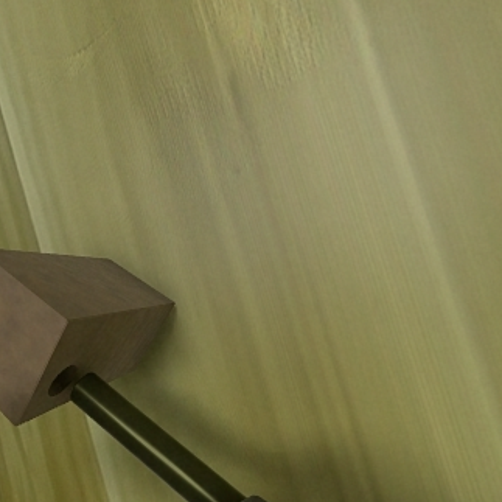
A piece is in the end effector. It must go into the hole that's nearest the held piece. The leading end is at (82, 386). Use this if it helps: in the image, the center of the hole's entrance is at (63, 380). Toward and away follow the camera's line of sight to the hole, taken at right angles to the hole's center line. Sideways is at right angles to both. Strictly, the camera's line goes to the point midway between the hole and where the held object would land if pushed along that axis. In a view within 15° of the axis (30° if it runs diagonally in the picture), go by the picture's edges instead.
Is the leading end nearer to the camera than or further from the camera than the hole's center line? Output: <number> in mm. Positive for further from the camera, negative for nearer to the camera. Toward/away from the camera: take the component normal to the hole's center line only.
10

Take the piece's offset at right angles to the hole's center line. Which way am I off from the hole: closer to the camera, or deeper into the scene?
Deeper into the scene.

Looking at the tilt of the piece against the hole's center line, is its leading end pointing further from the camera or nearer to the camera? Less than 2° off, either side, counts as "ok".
Further

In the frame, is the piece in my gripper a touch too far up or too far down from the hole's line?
up

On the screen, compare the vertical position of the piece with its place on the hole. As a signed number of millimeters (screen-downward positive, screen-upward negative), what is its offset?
-3 mm

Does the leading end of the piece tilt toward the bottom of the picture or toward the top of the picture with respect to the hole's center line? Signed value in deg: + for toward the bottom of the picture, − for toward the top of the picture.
1
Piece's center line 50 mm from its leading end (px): (196, 481)
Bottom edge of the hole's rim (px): (49, 396)
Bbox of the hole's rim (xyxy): [47, 364, 77, 396]
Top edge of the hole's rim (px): (76, 365)
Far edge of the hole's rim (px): (68, 385)
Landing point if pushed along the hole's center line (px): (76, 380)
